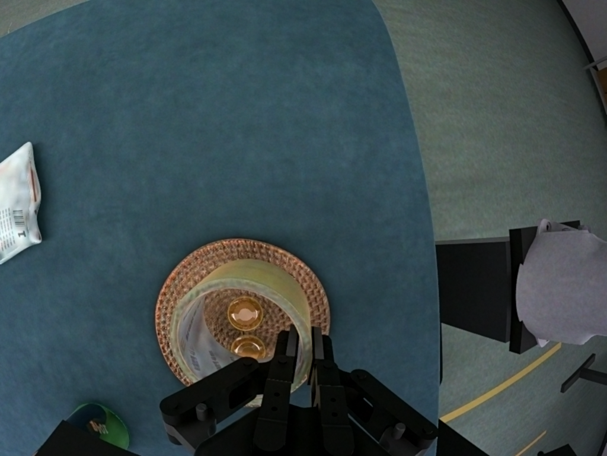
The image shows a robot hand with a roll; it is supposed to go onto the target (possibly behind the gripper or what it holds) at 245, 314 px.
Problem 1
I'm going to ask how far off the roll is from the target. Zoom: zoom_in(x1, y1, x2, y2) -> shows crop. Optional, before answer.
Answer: zoom_in(130, 220, 330, 420)
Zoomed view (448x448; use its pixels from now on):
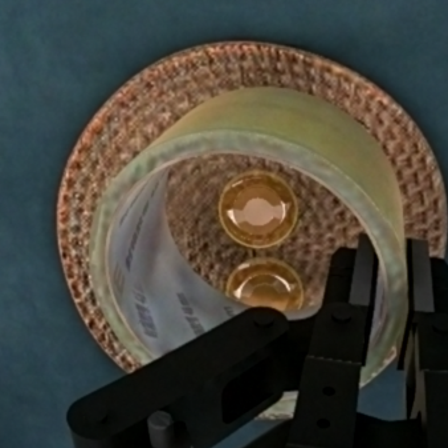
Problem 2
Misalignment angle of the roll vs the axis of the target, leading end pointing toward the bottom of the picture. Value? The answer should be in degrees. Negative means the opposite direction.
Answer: -10
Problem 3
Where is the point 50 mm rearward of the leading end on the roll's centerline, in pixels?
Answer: (242, 284)
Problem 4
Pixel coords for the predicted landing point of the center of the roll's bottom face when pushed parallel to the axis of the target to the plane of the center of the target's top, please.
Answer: (270, 201)
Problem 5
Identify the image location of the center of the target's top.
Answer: (258, 211)
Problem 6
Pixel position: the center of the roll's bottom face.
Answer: (271, 214)
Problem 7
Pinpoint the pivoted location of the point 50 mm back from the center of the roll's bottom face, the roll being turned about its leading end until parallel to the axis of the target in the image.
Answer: (277, 255)
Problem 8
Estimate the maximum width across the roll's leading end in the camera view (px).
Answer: 258 px
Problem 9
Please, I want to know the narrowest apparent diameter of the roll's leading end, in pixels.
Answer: 231 px
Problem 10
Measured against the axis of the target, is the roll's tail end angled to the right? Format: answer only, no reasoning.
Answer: No
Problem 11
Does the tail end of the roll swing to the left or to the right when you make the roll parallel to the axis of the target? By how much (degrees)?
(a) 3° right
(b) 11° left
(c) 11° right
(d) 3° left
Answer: c
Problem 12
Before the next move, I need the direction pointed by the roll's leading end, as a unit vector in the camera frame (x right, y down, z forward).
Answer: [0.00, -0.10, 0.99]
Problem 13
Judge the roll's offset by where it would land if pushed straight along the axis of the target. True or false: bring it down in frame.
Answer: True
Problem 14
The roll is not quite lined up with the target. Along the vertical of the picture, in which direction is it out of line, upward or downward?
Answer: Upward
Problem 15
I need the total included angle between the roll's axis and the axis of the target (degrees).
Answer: 15°
